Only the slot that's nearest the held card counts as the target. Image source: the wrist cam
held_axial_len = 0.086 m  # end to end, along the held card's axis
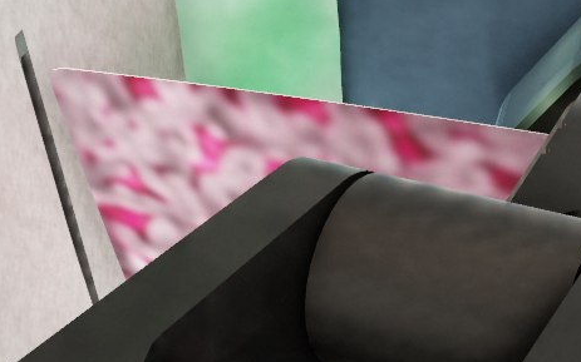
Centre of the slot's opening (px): (66, 204)
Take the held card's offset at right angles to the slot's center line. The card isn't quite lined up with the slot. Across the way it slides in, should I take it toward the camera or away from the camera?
toward
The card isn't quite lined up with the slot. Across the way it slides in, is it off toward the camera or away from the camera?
away
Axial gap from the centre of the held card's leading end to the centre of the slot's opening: 5.4 mm
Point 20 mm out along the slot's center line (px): (177, 226)
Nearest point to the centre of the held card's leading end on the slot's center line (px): (95, 209)
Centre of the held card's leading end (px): (100, 211)
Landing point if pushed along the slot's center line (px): (71, 205)
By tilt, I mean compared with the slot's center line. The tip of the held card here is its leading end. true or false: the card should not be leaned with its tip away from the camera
true
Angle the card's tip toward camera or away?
toward
